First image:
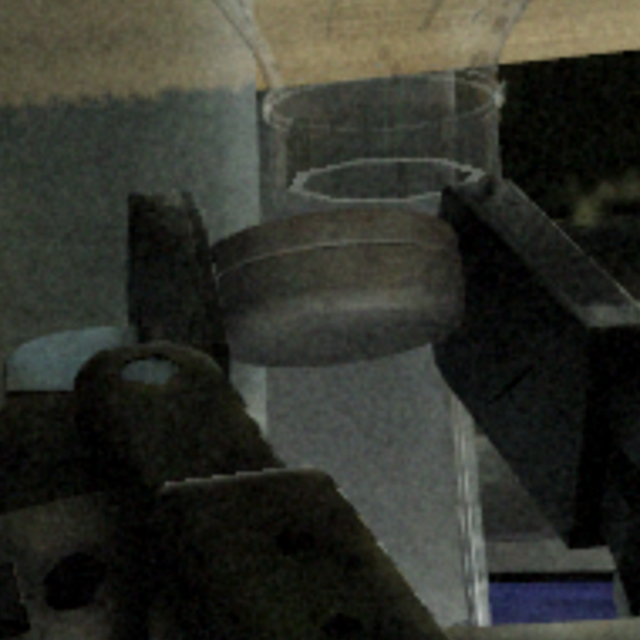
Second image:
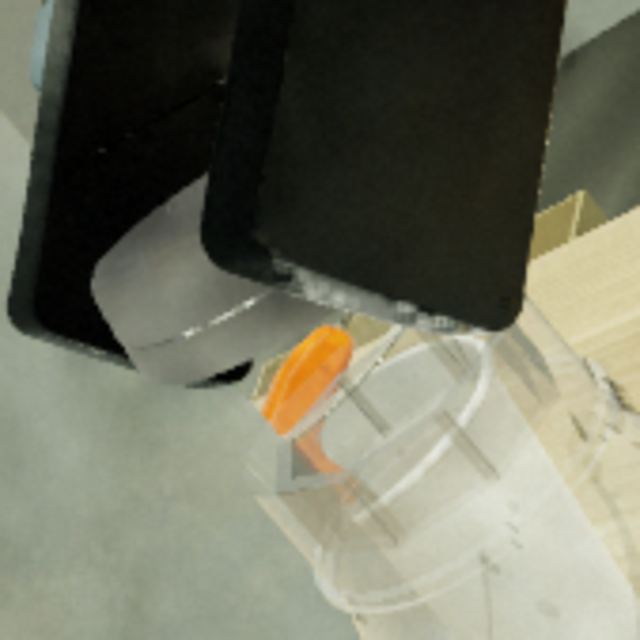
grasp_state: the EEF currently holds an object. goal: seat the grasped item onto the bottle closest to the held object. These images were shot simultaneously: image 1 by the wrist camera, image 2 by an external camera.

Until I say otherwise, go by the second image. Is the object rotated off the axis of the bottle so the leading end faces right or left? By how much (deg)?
7.5 degrees left
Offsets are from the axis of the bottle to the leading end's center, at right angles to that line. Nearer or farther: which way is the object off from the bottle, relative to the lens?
Farther
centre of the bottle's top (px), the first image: [385, 181]
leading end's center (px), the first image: [325, 249]
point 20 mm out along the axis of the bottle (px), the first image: [394, 369]
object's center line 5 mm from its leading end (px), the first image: [331, 296]
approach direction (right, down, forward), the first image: [-0.01, -0.97, 0.22]
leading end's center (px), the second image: [290, 289]
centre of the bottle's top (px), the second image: [383, 392]
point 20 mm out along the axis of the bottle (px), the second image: [205, 180]
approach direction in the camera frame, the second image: [0.65, 0.75, 0.10]
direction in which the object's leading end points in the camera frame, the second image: [0.55, 0.83, 0.12]
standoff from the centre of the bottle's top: 8 mm
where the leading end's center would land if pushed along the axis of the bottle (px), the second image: [356, 368]
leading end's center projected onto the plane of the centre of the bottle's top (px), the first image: [322, 172]
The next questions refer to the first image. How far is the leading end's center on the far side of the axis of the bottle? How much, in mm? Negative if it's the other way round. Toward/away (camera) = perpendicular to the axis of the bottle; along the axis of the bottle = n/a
-6
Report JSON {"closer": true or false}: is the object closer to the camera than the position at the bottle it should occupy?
{"closer": true}
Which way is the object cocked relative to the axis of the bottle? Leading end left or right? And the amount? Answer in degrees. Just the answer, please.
5.0 degrees left
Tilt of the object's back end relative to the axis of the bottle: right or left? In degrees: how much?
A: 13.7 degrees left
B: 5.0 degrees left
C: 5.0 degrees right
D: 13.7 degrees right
C
